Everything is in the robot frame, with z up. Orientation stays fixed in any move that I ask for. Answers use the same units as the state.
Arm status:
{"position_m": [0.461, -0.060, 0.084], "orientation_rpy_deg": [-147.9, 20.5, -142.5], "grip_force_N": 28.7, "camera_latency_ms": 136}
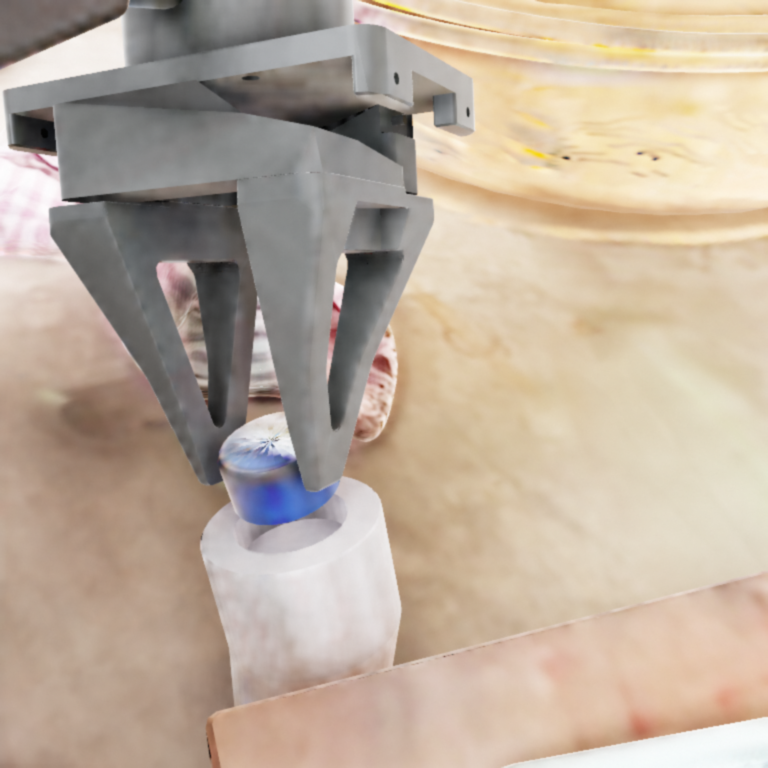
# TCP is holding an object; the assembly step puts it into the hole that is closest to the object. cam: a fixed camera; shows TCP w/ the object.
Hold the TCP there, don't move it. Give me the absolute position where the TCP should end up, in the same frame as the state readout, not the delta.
[0.461, -0.060, 0.084]
